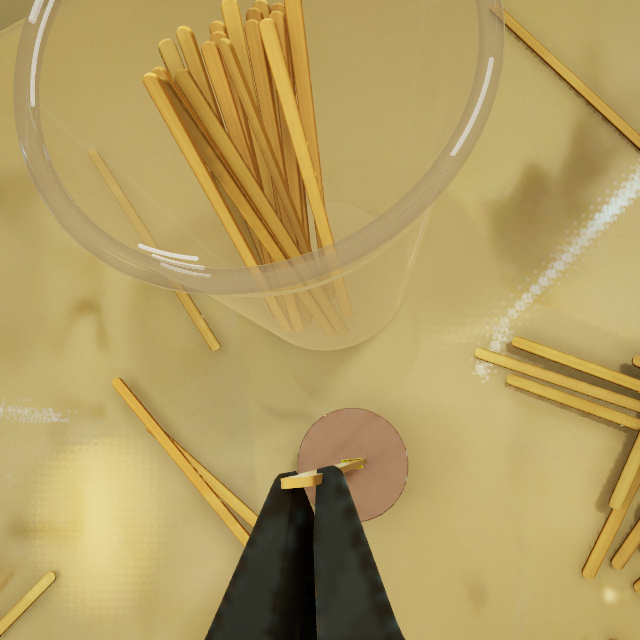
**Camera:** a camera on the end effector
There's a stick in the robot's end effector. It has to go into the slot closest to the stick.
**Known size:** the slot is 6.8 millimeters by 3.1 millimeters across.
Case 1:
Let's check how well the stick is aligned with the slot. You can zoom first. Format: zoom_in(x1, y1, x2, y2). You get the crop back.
zoom_in(310, 430, 410, 530)
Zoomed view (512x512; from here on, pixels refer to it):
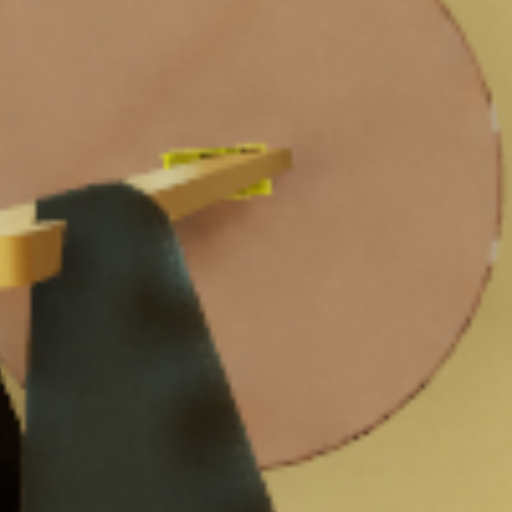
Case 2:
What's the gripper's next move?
Move the stick 3.1 mm left and 1.0 mm down in the image. Then guide it straight in.
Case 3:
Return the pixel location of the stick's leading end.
(258, 160)
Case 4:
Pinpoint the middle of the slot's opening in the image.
(215, 173)
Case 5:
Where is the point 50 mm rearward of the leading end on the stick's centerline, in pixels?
(198, 179)
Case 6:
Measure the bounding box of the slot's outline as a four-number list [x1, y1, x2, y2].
[166, 147, 265, 199]
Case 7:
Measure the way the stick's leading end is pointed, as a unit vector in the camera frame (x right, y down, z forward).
[0.13, 0.22, 0.97]
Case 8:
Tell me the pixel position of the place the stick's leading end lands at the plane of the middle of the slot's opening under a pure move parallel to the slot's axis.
(259, 159)
